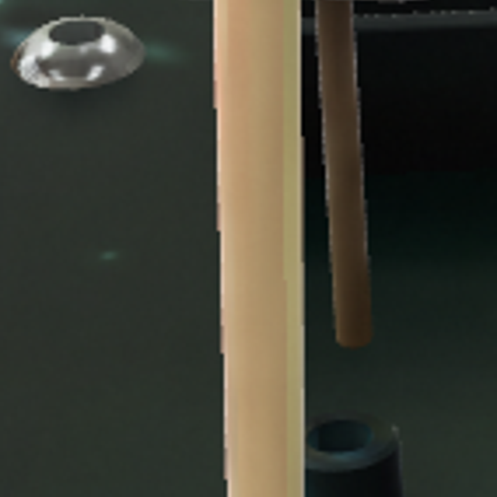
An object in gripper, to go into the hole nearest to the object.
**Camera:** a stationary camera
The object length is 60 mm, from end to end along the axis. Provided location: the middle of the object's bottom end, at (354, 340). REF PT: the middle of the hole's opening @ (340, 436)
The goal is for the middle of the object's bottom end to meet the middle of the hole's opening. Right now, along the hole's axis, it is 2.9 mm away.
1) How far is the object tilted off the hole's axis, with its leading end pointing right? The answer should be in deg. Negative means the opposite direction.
-1
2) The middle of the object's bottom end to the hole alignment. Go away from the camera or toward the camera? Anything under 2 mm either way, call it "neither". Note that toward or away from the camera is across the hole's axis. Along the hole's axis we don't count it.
Toward
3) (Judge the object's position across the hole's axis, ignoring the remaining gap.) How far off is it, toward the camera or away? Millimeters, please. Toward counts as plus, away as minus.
-8.0 mm
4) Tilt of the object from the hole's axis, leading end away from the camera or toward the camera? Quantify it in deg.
0°
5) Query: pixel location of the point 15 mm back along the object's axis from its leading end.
(342, 144)
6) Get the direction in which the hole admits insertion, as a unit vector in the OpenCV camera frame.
[0.07, 0.86, 0.50]
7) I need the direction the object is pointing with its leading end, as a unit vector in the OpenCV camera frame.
[0.05, 0.86, 0.50]
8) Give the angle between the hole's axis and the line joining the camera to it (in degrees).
61
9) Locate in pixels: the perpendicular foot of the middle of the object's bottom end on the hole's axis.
(336, 399)
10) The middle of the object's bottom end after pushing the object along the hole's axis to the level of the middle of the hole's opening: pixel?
(357, 377)
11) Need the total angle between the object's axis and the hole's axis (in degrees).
1
